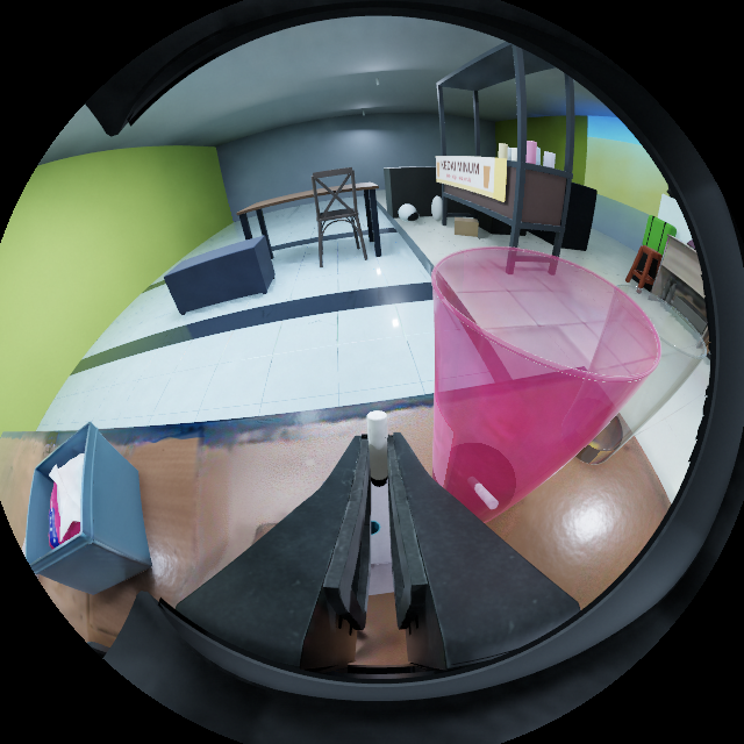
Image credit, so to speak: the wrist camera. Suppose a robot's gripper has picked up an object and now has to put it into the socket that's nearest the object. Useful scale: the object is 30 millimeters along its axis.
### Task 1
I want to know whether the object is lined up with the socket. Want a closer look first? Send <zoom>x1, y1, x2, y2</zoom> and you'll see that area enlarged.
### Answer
<zoom>280, 410, 470, 600</zoom>
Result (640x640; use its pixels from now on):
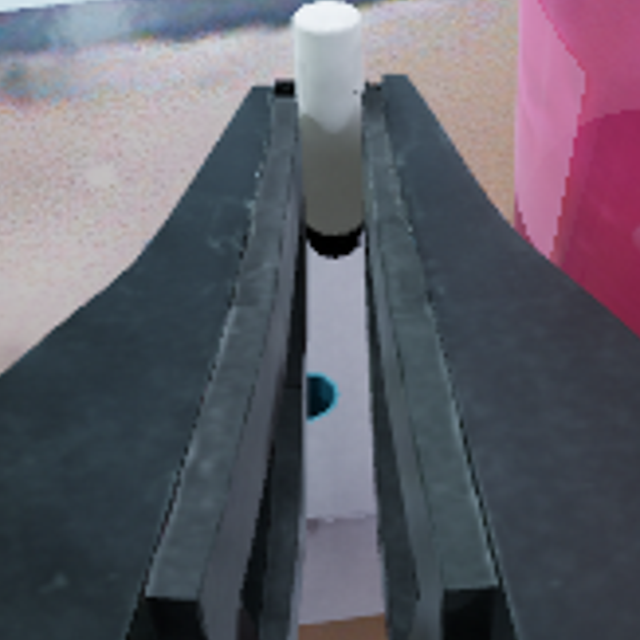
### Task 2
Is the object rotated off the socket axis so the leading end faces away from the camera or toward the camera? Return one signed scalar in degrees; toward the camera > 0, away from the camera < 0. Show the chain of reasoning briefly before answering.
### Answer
Leading end at (334, 252)
30 mm back along its center line: (325, 16)
If it were straight, that would be at (328, 12)
The difference has a component of 3.2 px toward the camera
At about 4.46 px/mm, that's 3.2 / 4.46 = 0.7 mm
Its rear end leans asin(0.7 / 30) = 1° that way, so its leading end points away from the camera
Answer: -1
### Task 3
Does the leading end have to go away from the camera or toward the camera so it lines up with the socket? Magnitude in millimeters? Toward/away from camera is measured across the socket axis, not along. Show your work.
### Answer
Leading end at (334, 252), socket at (305, 396)
Gap along the axis ≈ 32.2 mm
Pushed straight in, it lands at (338, 429)
Its miss has a component of 34.0 px toward the camera
Scale that way ≈ 5.42 px/mm
Offset = 34.0 / 5.42 = 6.3 mm
Answer: Away, 6.3 mm
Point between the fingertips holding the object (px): (331, 123)
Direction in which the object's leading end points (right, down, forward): [0.04, 0.95, 0.30]
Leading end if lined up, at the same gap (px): (296, 220)
